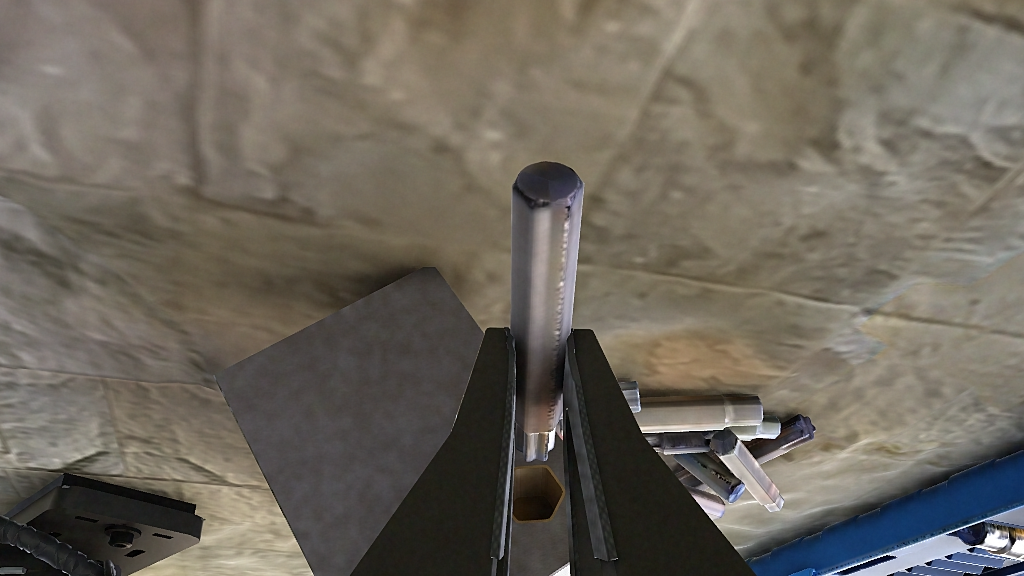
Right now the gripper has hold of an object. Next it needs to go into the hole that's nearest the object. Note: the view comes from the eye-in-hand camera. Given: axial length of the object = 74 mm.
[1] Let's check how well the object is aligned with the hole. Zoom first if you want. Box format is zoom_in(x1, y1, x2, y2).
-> zoom_in(420, 330, 660, 570)
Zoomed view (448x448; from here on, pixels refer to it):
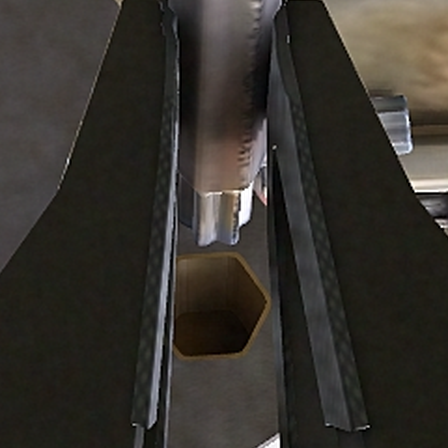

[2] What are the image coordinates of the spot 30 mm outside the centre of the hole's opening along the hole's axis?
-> [212, 212]

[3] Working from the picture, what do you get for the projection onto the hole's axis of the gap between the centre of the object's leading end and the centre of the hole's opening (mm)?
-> 28 mm

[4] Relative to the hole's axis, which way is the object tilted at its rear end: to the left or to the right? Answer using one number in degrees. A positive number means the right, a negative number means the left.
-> 1

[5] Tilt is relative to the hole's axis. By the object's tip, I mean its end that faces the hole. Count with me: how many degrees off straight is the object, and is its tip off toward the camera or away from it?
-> 9 degrees, toward the camera.

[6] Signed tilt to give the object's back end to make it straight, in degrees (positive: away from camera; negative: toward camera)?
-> -9°

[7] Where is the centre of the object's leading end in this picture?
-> [214, 220]

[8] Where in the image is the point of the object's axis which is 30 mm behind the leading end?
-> [222, 60]

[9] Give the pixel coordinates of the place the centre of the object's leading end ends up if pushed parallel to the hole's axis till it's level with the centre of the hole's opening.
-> [211, 306]

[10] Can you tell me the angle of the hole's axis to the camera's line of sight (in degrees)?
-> 20°

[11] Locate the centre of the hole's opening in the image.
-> [209, 305]

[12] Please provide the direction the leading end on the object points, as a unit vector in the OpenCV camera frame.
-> [-0.01, 0.68, 0.73]

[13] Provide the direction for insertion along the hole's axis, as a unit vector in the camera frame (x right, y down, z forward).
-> [0.01, 0.56, 0.83]
